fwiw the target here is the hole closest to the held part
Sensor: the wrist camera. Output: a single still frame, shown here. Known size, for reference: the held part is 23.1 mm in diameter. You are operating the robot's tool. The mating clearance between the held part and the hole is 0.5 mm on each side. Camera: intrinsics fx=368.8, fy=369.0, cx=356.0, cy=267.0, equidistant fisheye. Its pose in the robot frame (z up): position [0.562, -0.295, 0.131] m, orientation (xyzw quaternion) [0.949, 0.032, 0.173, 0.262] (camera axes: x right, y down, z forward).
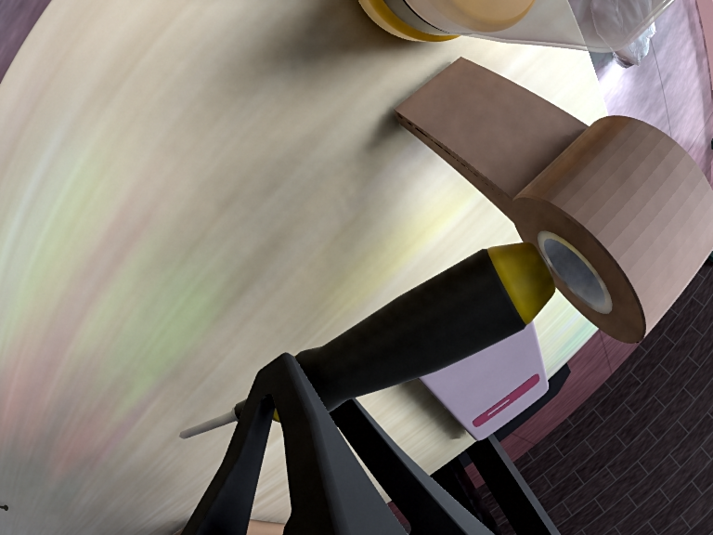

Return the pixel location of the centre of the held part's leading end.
(548, 263)

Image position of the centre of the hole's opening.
(573, 273)

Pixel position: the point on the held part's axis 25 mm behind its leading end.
(463, 309)

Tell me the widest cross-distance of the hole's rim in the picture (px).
87

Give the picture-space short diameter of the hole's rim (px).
27

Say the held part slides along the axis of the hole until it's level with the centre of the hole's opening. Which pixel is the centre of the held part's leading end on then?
(563, 248)

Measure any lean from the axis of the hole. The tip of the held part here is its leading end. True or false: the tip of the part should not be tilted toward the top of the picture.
False

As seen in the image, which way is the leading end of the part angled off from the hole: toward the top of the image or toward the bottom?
bottom

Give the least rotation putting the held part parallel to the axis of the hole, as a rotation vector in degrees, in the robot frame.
[-14, 13, -2]

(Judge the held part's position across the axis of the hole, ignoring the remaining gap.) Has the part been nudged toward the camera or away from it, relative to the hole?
Toward it

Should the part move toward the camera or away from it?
away

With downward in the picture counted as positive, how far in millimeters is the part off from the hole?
-7 mm

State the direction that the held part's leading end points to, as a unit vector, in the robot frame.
[0.62, 0.72, 0.32]

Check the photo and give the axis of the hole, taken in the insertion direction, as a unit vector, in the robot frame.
[0.68, 0.73, 0.00]

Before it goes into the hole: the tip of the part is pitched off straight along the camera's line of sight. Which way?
Toward the lens

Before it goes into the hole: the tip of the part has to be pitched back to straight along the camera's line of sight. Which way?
Away from the lens
